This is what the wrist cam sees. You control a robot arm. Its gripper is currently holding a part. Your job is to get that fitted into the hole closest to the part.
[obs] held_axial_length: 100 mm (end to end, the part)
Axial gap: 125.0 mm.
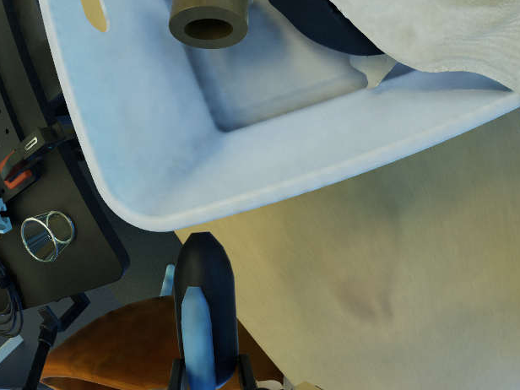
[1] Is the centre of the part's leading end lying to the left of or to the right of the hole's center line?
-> right

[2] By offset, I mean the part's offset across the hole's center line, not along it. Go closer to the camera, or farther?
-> Farther.

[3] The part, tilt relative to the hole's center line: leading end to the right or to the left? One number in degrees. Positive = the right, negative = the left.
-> -6

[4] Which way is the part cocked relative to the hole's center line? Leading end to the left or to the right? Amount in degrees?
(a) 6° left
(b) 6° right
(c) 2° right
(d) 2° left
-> a
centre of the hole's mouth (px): (208, 29)
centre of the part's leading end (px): (200, 232)
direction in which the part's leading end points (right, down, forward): [-0.06, -0.98, 0.21]
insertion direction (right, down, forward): [0.04, -0.98, 0.22]
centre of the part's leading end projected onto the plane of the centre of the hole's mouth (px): (211, 27)
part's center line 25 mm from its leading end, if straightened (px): (199, 277)
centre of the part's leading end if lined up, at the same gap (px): (197, 231)
